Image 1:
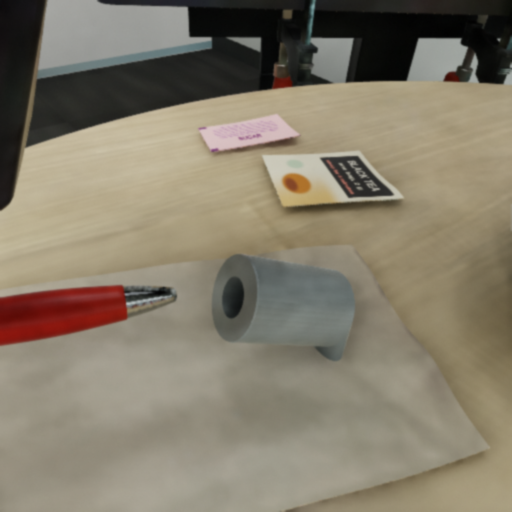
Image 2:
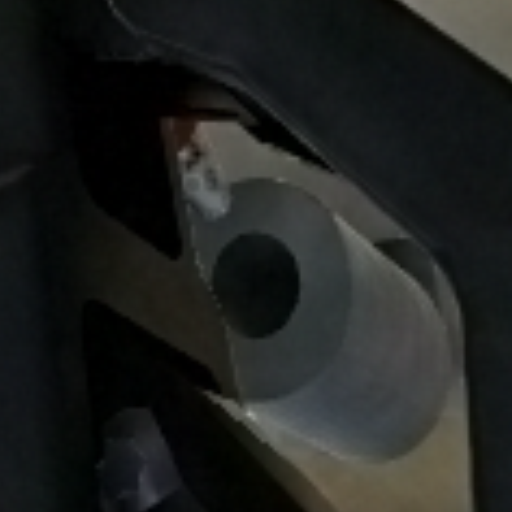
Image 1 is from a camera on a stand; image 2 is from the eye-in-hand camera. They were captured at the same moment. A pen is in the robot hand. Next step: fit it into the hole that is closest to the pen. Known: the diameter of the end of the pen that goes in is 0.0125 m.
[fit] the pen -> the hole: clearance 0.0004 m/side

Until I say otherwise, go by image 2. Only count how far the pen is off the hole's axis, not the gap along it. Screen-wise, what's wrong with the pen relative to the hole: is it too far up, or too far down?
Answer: It's too far up on the screen.

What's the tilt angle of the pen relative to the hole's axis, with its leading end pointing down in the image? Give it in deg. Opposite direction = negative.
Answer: 20

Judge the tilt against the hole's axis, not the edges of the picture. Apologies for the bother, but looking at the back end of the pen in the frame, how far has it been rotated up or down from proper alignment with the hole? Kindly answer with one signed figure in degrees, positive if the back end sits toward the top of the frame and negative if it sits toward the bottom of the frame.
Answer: +20°

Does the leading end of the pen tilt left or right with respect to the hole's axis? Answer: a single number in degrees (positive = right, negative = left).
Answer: 2
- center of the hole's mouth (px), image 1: (232, 297)
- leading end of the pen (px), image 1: (175, 294)
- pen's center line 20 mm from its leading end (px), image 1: (107, 304)
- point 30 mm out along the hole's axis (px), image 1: (140, 287)
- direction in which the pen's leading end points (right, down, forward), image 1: [0.93, -0.12, 0.34]
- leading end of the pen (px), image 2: (218, 206)
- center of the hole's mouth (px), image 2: (254, 284)
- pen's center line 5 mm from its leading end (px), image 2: (200, 181)
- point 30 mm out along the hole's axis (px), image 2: (153, 216)
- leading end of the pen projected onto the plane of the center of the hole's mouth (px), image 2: (270, 244)
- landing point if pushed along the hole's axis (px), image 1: (223, 299)
